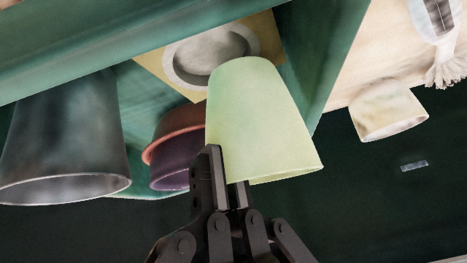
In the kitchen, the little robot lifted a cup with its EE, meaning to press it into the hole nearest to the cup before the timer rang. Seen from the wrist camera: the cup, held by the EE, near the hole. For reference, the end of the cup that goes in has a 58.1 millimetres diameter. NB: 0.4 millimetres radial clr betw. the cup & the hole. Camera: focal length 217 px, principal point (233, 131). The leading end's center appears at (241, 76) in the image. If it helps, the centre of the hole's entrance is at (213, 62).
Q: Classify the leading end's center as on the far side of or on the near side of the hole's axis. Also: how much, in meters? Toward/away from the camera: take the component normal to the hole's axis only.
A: Far side, 0.016 m
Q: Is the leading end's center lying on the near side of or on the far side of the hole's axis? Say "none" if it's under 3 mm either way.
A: Far side
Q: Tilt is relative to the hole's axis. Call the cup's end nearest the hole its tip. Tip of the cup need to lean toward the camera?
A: No
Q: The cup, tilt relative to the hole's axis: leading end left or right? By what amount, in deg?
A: Right, 4°
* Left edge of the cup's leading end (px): (209, 83)
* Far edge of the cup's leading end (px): (244, 90)
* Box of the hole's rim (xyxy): [172, 29, 251, 86]
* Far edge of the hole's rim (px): (221, 83)
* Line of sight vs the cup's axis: 60°
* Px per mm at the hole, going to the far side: 0.9
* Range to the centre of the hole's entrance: 17.1 cm
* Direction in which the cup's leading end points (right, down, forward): [-0.18, -0.94, 0.29]
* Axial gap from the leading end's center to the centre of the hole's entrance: 0.008 m
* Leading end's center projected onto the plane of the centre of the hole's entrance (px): (239, 68)
